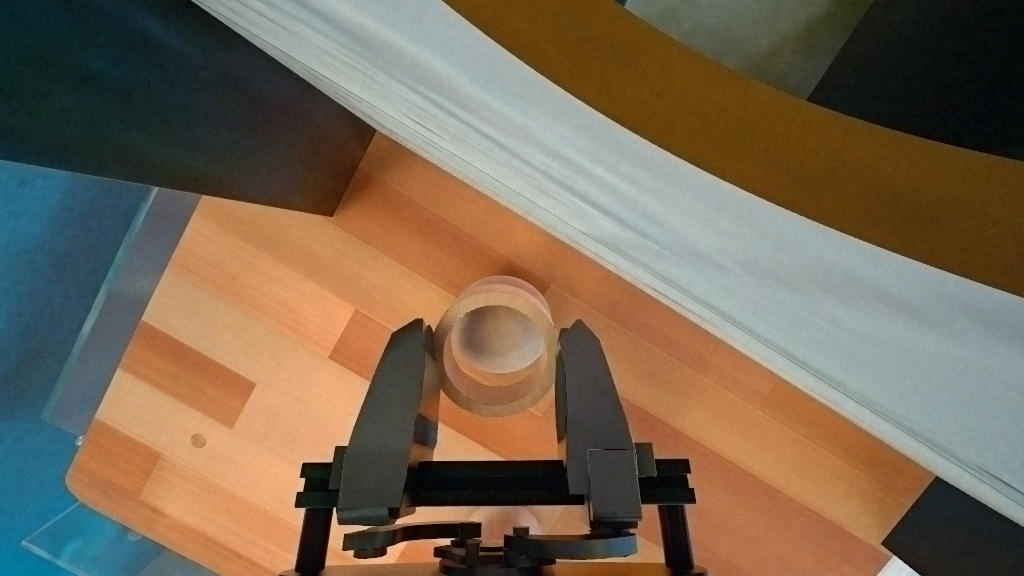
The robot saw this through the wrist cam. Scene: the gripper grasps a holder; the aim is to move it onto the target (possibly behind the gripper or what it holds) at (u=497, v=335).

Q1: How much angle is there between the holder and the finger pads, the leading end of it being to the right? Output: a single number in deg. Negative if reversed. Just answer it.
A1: 0
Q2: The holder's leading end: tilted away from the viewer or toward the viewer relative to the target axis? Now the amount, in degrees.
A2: 0°
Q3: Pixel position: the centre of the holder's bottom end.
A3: [497, 342]
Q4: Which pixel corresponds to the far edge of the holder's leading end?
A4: [488, 397]
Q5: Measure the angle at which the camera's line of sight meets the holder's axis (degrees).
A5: 16°
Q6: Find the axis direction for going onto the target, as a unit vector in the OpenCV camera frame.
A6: [0.01, -0.15, 0.99]
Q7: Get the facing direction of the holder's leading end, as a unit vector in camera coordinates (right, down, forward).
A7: [0.01, -0.15, 0.99]
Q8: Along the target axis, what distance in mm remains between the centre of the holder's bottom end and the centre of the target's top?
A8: 9.4 mm
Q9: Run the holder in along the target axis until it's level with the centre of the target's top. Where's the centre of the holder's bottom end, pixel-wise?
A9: [498, 335]
